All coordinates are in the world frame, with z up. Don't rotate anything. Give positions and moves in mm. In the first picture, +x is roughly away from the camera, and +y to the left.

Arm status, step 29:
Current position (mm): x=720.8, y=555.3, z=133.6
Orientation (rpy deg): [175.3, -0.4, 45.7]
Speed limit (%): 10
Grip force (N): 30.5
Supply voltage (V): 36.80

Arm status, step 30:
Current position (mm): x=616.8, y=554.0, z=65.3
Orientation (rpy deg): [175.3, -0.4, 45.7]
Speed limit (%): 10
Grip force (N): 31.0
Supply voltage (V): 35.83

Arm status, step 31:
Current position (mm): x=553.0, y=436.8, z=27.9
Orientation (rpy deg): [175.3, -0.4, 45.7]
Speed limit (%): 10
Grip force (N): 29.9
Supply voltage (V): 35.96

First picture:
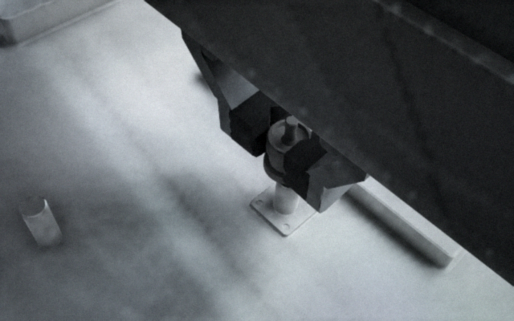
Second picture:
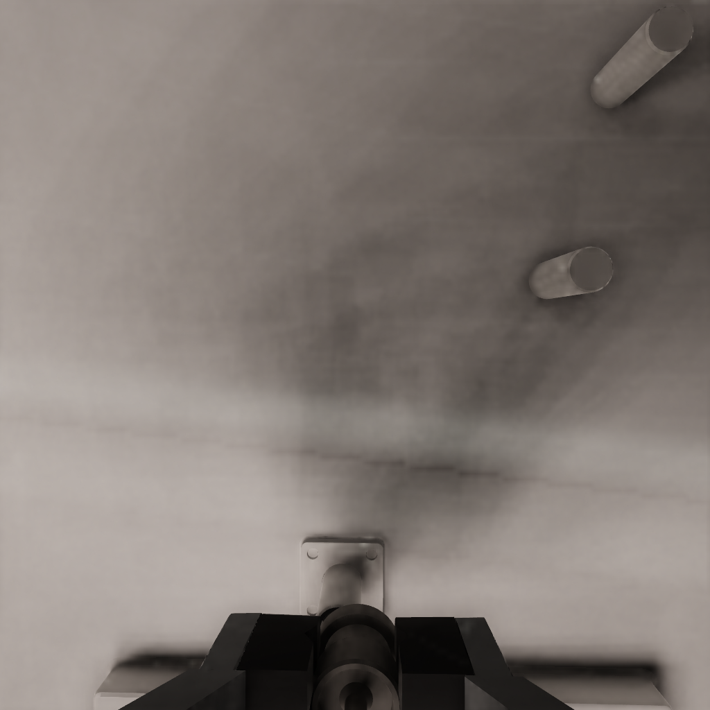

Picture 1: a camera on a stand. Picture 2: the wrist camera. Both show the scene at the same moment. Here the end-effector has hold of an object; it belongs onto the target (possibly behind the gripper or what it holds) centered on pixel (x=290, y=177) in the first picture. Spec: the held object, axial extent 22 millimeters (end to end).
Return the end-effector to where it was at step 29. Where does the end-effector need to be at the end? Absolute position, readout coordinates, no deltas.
x=720.8, y=555.3, z=133.6
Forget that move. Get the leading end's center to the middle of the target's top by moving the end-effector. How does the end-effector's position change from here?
x=-3.9, y=-1.2, z=-1.3
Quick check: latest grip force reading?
29.9 N
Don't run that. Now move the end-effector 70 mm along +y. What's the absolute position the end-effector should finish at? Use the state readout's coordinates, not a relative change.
x=553.0, y=506.8, z=27.9
